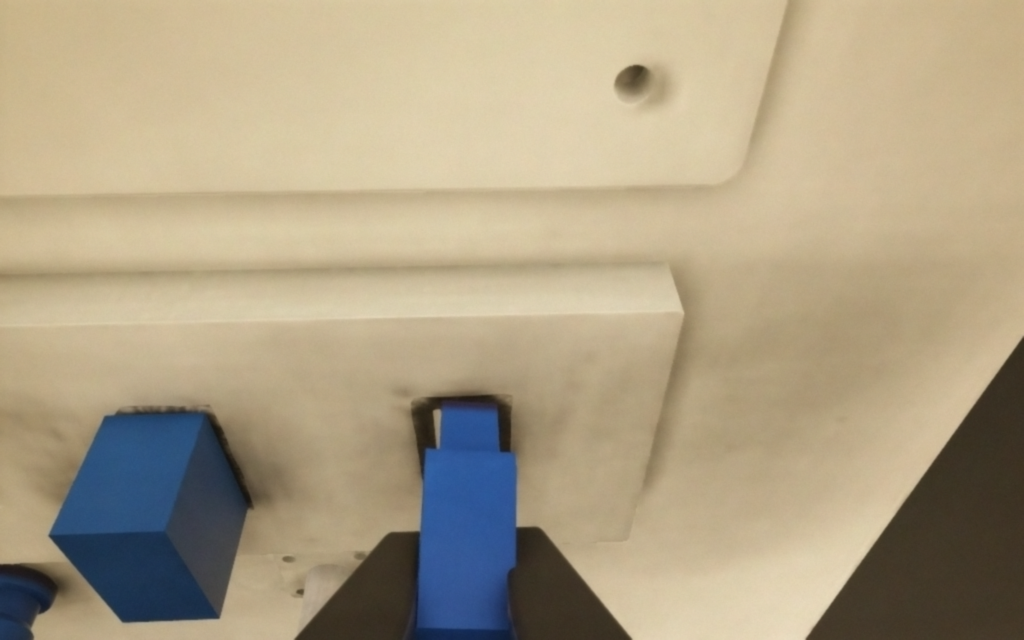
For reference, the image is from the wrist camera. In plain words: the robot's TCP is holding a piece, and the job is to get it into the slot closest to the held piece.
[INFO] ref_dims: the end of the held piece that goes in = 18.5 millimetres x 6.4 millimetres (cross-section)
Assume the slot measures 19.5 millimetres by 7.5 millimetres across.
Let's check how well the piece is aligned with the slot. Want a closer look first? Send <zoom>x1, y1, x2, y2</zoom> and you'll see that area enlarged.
<zoom>260, 230, 670, 640</zoom>
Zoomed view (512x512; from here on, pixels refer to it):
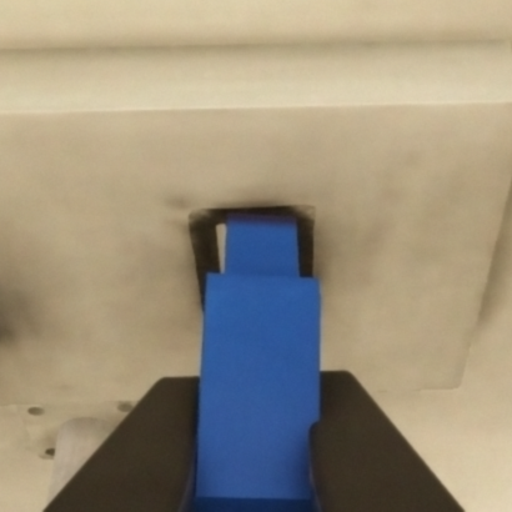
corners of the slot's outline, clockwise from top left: (214, 223), (290, 221), (291, 331), (225, 333)
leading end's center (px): (254, 288)
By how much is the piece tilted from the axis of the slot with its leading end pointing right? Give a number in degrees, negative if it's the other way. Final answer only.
0
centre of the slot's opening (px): (255, 281)
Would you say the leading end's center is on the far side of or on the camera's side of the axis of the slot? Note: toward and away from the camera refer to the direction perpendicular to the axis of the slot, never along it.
camera's side
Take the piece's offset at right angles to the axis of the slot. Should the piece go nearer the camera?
No
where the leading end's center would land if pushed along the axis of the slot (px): (254, 254)
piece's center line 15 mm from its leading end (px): (253, 411)
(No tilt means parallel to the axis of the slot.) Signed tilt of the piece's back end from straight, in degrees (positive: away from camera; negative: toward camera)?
-12°
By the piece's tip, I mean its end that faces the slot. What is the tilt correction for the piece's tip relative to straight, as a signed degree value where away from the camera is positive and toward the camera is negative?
-12°
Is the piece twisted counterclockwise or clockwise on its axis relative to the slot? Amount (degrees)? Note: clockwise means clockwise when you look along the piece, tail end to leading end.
6 degrees clockwise
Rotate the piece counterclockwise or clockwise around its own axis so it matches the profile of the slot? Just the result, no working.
counterclockwise
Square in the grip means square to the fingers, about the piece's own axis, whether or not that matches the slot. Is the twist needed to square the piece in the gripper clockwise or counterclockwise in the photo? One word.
counterclockwise
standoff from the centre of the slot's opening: 4.2 mm
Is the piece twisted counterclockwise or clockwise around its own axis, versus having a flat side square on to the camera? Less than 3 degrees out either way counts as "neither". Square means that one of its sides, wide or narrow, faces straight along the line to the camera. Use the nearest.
clockwise
